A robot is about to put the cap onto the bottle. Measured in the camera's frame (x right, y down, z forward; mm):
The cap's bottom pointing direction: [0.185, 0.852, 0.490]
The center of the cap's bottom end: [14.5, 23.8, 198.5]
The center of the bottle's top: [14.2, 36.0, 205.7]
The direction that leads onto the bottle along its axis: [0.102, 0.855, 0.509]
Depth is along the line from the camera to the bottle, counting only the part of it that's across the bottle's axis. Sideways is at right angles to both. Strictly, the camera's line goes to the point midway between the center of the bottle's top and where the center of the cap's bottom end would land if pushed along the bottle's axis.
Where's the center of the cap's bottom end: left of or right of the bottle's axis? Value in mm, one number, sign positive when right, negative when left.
+1.7
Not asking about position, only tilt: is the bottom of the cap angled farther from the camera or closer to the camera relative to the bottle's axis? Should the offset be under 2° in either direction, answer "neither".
neither
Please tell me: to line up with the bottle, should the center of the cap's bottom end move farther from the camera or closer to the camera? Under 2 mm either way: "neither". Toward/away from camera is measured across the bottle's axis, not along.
neither
